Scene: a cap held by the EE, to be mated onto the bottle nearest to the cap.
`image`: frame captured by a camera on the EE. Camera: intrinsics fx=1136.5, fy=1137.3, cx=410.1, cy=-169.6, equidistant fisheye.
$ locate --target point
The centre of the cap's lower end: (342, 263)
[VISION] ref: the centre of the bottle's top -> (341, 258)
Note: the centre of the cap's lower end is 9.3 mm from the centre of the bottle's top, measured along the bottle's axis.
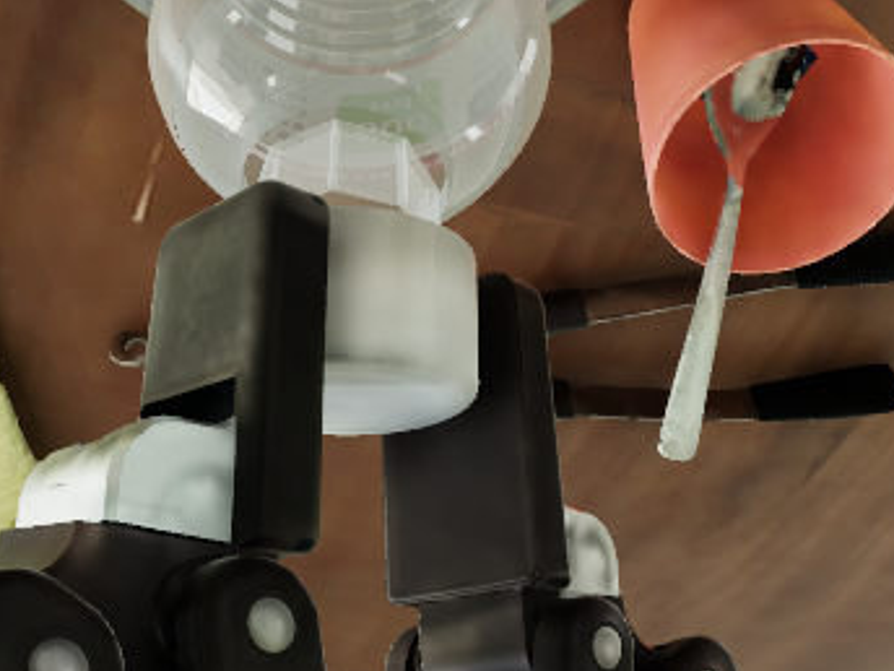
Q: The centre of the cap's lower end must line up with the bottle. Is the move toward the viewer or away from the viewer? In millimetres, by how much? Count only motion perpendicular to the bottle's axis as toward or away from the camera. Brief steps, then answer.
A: Leading end at (342, 263), bottle at (341, 258)
Gap along the axis ≈ 9.3 mm
Pushed straight on, it lands at (344, 212)
Its miss has a component of 46.1 px toward the viewer
Scale that way ≈ 6.11 px/mm
Offset = 46.1 / 6.11 = 7.5 mm
Final answer: 7.5 mm away
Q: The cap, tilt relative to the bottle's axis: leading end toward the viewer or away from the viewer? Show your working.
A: Leading end at (342, 263)
10 mm back along its center line: (341, 344)
If it were straight, that would be at (340, 325)
The difference has a component of 24.9 px away from the viewer
At about 6.29 px/mm, that's 24.9 / 6.29 = 4.0 mm
Its back end leans asin(4.0 / 10) = 24° that way, so its leading end points toward the viewer
Final answer: Toward
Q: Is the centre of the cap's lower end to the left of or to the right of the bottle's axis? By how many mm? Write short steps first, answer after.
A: Leading end at (342, 263), bottle at (341, 258)
Gap along the axis ≈ 9.3 mm
Pushed straight on, it lands at (344, 212)
Its miss has a component of 1.3 px to the right
Scale that way ≈ 8.24 px/mm
Offset = 1.3 / 8.24 = 0.2 mm
Final answer: 0.2 mm right
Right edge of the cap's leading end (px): (475, 265)
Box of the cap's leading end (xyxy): [210, 203, 475, 312]
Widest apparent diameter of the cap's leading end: 265 px
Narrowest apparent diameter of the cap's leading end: 108 px
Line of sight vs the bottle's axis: 42°
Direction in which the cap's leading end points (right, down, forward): [-0.01, -0.69, 0.72]
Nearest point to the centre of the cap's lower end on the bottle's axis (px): (340, 310)
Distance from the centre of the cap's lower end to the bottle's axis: 7.6 mm
